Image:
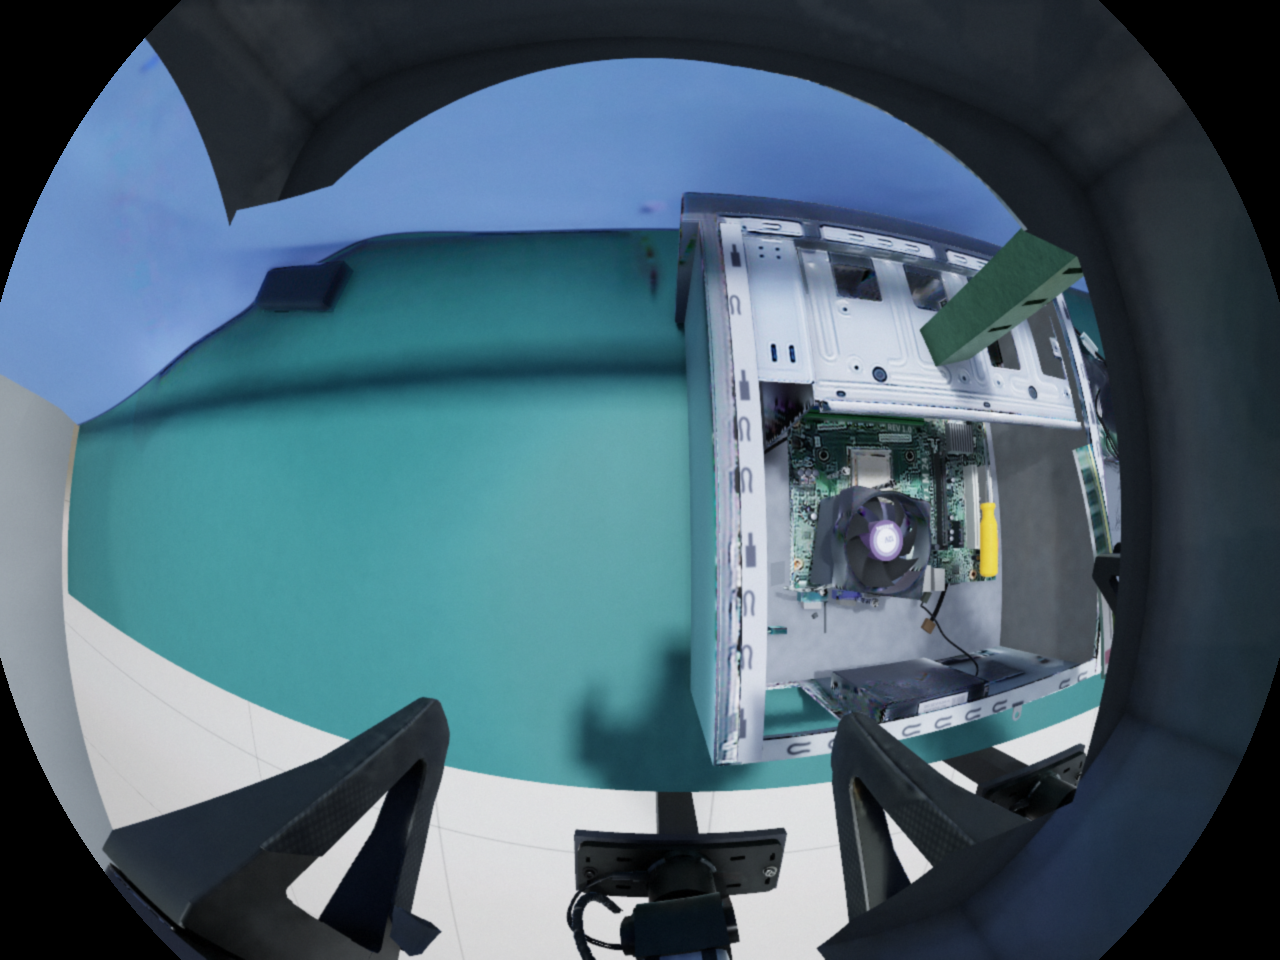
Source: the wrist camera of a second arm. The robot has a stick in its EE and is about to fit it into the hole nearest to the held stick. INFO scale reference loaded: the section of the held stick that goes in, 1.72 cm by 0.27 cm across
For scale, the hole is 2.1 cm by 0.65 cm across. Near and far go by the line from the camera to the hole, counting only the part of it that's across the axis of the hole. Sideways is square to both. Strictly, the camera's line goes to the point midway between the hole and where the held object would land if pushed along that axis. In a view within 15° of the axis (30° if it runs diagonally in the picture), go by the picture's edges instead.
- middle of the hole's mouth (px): (1034, 302)
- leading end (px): (1081, 446)
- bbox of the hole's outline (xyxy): [1021, 298, 1048, 306]
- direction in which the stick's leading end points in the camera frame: [-0.18, -0.96, 0.19]
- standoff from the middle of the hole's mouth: 83 mm
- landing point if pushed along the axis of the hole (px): (1029, 305)
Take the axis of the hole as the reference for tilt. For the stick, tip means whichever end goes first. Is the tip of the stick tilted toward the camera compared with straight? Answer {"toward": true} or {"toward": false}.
{"toward": false}
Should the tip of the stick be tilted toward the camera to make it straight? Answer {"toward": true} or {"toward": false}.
{"toward": true}
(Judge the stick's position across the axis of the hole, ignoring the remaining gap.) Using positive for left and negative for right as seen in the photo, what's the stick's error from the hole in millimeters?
+4 mm
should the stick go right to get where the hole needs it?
yes
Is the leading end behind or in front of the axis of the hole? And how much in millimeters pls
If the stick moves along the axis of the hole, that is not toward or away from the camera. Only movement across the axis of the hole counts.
Unclear from this view: somewhere between 4 mm in front and 7 mm behind. I'd look again from closer, or from another side.
